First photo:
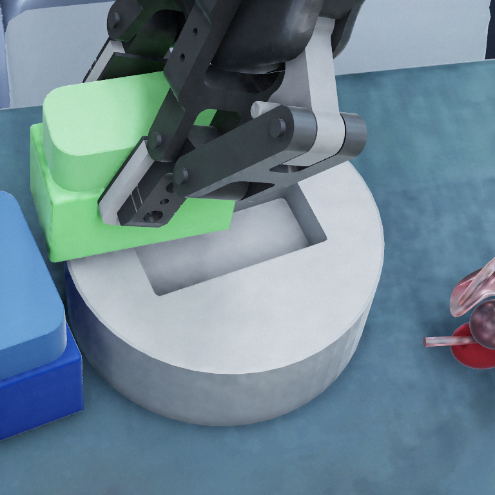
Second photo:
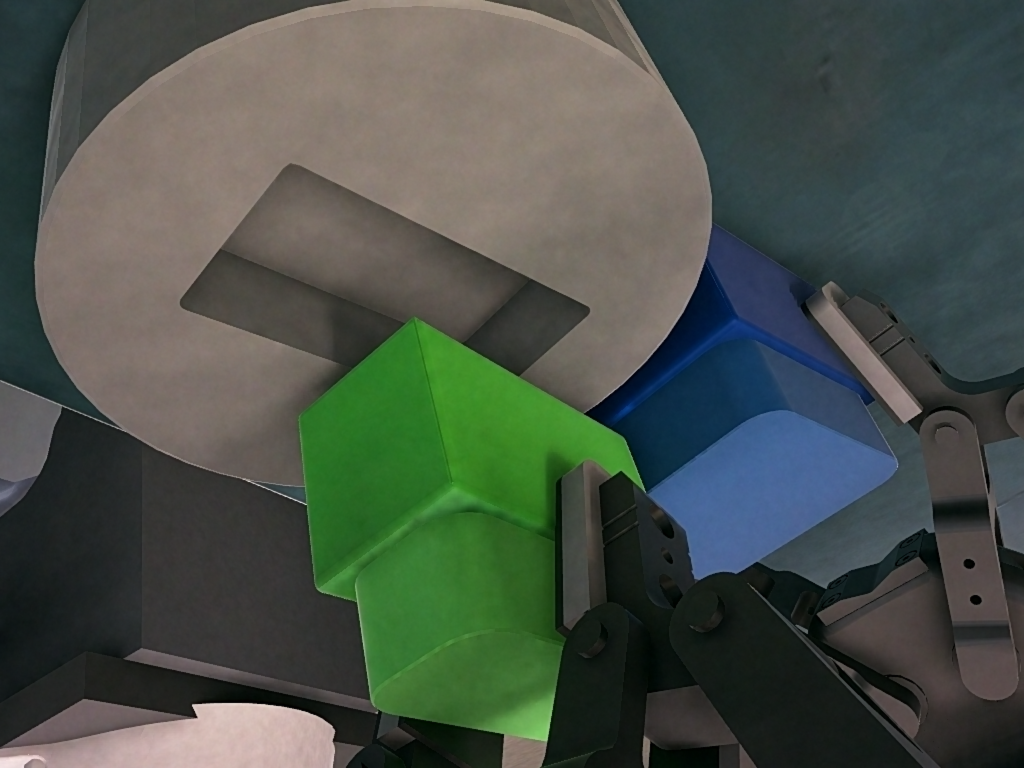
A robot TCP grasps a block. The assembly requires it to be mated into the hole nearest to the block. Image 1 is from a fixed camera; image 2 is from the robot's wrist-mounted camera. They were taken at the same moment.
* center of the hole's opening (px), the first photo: (225, 230)
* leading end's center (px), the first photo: (130, 209)
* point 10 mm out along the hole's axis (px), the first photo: (227, 214)
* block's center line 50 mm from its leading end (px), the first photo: (139, 122)
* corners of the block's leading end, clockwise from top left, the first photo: (29, 187), (205, 157), (230, 230), (50, 264)
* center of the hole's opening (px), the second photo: (401, 308)
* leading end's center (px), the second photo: (473, 427)
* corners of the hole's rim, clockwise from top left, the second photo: (288, 158), (594, 309), (478, 411), (174, 307)
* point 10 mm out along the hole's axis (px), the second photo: (411, 351)
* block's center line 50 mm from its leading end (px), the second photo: (534, 657)
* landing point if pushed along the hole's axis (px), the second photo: (468, 405)
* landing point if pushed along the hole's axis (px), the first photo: (130, 218)
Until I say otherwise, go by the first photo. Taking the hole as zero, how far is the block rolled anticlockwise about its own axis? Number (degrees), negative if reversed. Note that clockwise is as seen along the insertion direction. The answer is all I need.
-7
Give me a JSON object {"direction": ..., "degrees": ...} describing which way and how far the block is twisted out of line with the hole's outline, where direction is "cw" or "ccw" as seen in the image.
{"direction": "cw", "degrees": 7}
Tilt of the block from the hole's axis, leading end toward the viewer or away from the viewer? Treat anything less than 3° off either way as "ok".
ok
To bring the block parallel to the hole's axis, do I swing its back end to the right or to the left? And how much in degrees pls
left, 3°
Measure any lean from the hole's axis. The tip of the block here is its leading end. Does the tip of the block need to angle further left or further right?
Further right
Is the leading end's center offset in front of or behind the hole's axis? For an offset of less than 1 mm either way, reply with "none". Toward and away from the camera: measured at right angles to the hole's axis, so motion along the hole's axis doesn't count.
behind
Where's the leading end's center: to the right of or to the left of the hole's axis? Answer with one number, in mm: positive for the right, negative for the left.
-34.0
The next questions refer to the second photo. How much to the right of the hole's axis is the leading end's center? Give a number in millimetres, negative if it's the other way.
7.8
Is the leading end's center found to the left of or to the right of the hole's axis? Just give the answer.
right
